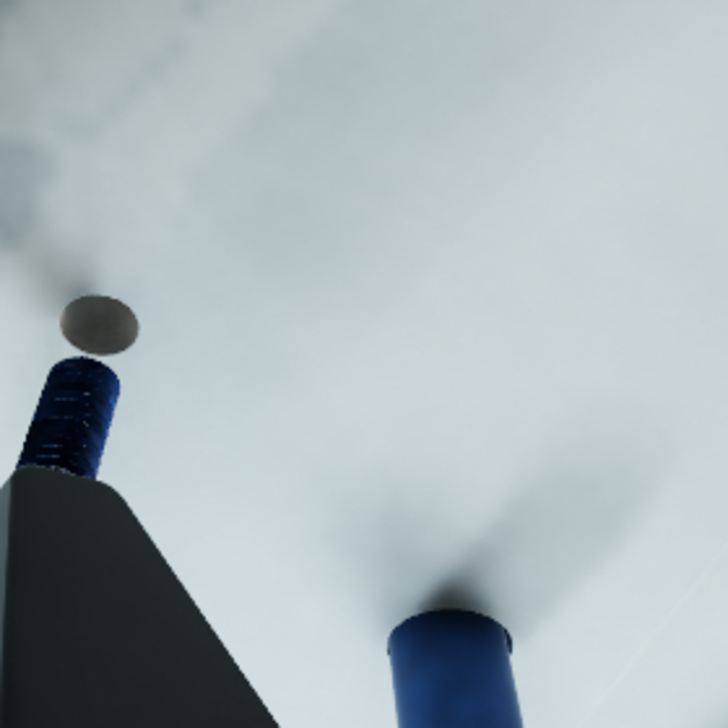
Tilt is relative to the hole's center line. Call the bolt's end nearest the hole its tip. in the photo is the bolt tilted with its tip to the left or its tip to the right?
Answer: right

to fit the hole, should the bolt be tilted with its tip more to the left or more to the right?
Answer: left

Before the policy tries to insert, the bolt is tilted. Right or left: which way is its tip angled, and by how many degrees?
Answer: Right, 6 degrees

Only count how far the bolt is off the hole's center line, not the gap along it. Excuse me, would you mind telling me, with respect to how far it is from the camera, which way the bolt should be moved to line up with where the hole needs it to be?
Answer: Nearer the camera

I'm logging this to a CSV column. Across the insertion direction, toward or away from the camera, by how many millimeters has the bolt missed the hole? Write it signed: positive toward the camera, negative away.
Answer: -2.3
